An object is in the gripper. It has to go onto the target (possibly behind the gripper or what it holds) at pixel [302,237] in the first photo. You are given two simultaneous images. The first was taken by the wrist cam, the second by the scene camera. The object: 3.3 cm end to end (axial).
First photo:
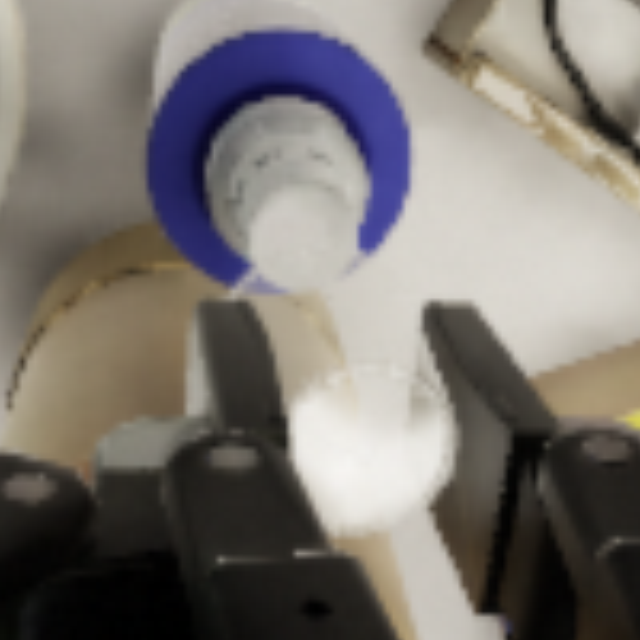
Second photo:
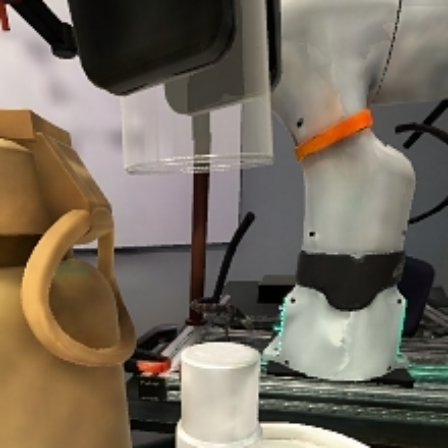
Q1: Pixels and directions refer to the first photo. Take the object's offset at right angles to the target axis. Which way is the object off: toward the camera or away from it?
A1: Away from the camera, 4 mm.
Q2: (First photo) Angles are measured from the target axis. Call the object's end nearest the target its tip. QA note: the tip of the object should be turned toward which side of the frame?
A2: Right
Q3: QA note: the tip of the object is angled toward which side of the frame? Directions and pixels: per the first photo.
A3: Left
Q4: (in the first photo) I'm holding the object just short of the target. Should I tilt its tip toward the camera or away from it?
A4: Away from the camera.
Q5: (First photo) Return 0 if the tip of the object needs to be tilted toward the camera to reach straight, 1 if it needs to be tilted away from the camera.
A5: 1
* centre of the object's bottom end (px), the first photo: [315, 345]
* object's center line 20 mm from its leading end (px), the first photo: [343, 405]
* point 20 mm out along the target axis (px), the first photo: [314, 275]
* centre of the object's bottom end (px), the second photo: [198, 168]
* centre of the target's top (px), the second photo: [220, 352]
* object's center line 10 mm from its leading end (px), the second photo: [195, 100]
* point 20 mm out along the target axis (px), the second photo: [221, 255]
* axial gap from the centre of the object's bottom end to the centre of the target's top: 35 mm
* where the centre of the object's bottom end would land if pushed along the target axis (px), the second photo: [200, 349]
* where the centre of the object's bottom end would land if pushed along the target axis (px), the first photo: [295, 269]
